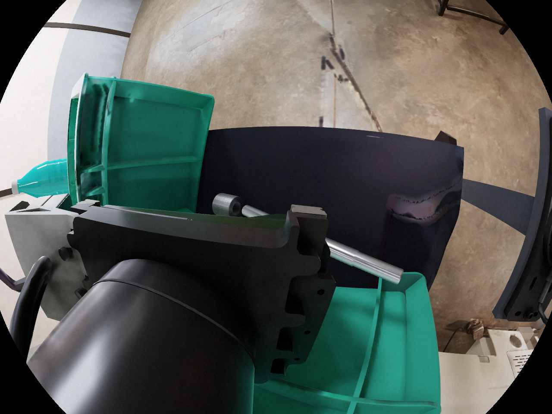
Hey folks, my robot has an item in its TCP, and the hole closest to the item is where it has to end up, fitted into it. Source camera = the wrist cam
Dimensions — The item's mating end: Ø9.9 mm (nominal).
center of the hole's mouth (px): [236, 208]
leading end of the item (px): [245, 210]
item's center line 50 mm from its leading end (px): [288, 229]
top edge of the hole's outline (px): [238, 202]
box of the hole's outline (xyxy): [232, 202, 240, 214]
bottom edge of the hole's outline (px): [235, 214]
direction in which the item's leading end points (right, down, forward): [-0.72, -0.27, 0.63]
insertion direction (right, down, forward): [-0.87, -0.19, 0.46]
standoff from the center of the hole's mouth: 7 mm
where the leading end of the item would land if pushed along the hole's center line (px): [239, 208]
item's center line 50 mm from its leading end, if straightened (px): [296, 222]
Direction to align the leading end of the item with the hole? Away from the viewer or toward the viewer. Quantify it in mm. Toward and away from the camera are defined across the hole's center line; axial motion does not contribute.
toward, 4 mm
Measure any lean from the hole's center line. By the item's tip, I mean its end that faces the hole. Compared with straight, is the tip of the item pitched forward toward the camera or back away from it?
The tip is pitched back away from the camera.
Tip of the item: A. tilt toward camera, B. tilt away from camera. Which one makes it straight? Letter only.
A
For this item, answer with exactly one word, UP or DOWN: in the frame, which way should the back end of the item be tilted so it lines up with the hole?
UP
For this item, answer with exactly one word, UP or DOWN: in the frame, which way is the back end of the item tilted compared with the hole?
DOWN
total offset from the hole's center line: 4 mm
